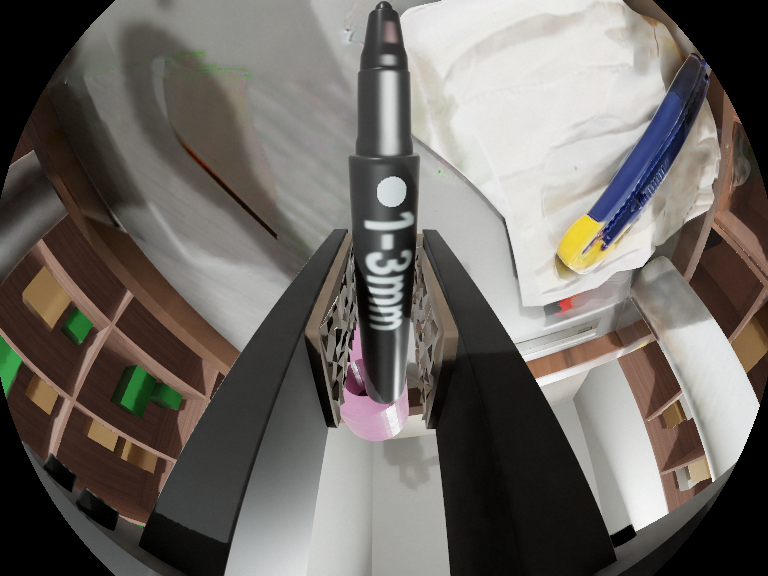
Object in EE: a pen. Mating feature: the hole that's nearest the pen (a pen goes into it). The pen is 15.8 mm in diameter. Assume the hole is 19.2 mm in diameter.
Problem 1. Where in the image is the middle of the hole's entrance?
(364, 376)

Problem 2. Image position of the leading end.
(384, 389)

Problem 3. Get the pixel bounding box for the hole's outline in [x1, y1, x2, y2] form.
[342, 358, 386, 396]

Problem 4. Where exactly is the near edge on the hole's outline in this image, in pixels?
(369, 395)

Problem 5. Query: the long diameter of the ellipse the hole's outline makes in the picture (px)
44 px

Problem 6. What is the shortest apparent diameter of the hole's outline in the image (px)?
38 px

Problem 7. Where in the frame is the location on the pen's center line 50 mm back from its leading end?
(384, 292)

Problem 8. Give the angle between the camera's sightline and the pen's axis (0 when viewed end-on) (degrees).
32.1°

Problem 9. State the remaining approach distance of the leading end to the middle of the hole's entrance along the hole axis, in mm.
2.0 mm

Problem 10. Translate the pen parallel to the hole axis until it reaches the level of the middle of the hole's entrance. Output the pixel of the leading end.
(385, 391)

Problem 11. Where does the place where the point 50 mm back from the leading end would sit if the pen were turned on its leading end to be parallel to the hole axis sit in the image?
(365, 307)

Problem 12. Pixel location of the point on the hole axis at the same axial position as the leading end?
(363, 374)

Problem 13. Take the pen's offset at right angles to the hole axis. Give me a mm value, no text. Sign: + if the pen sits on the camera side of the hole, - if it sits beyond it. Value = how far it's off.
9.9

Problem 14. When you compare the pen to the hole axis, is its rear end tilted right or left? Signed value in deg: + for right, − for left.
7.3

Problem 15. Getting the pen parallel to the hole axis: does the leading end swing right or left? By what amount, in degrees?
right, 7.3°

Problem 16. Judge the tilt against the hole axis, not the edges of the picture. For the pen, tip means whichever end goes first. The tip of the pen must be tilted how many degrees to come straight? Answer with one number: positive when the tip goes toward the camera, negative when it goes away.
-4.8°
